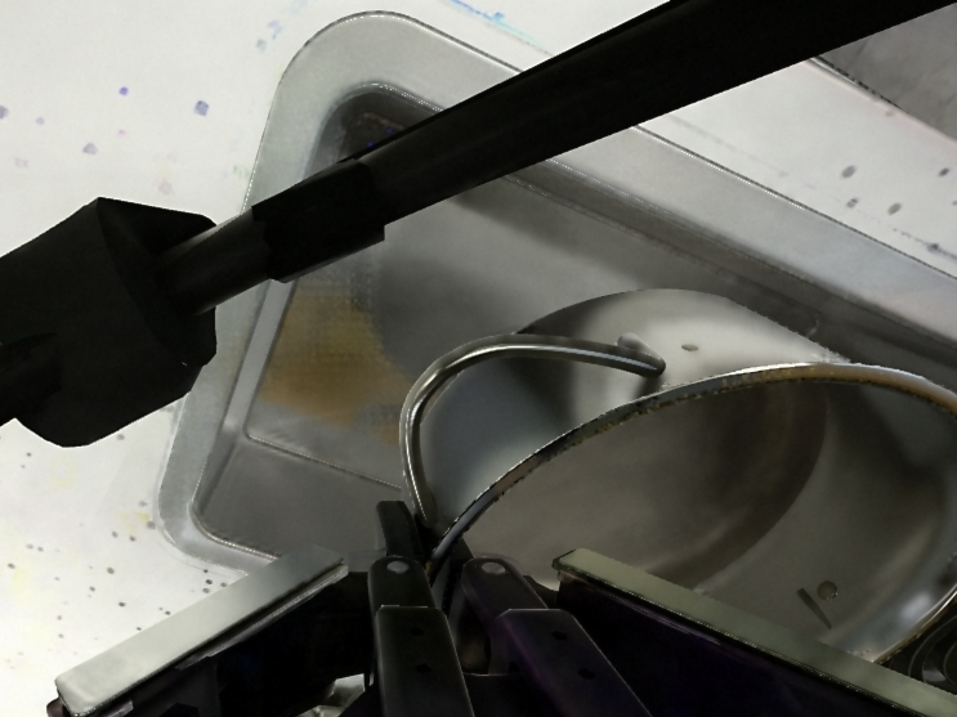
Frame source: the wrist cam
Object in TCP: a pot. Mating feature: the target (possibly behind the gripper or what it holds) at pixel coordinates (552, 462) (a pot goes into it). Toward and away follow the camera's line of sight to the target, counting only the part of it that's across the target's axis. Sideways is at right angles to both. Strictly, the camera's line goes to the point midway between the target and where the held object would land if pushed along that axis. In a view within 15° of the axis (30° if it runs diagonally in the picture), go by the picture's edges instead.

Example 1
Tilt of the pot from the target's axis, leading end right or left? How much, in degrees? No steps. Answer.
1 degree left
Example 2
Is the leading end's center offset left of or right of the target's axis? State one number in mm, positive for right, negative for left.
8.1
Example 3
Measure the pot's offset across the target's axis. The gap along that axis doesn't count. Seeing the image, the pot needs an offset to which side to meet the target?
The left
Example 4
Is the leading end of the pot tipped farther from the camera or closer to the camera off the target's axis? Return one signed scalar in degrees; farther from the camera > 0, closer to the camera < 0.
-5
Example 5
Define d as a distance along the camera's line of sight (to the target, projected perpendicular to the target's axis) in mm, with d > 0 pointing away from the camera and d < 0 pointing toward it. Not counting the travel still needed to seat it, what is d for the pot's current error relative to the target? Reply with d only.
-7.1
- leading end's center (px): [583, 462]
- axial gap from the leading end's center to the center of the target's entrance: 17.1 mm
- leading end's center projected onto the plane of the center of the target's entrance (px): [566, 436]
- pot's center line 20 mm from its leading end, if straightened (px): [606, 498]
